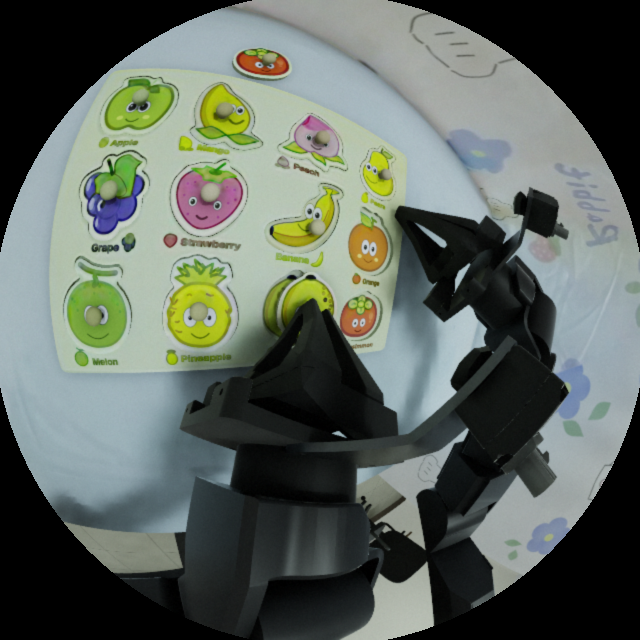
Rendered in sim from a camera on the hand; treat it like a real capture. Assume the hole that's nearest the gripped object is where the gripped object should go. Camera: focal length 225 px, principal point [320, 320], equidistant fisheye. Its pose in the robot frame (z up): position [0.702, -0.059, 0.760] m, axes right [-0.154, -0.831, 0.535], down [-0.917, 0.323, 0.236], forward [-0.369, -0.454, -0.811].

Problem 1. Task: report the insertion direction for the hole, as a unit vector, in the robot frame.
[0.00, 0.00, -1.00]
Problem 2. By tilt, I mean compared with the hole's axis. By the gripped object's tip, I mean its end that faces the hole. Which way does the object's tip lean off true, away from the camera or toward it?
Away
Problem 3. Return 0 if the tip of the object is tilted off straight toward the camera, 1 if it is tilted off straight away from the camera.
1
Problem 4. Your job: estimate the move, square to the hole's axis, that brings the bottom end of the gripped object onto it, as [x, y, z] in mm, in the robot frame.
[3.2, 8.9, 0.0]
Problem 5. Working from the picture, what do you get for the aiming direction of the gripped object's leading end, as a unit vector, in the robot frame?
[-0.08, -0.08, -0.99]
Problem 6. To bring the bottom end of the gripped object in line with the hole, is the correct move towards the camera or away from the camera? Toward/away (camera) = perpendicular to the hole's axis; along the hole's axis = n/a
Towards
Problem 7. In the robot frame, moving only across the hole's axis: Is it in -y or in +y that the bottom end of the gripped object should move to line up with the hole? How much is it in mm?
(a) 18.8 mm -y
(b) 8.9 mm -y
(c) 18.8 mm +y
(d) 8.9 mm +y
d
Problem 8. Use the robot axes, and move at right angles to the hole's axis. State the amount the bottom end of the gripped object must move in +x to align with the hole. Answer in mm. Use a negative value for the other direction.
3.2
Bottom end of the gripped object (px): [306, 310]
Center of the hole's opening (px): [293, 309]
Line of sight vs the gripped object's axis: 25°
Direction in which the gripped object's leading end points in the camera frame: [-0.45, -0.19, 0.87]
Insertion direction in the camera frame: [-0.54, -0.24, 0.81]
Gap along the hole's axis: 3.8 mm
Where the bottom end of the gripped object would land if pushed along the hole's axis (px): [304, 309]
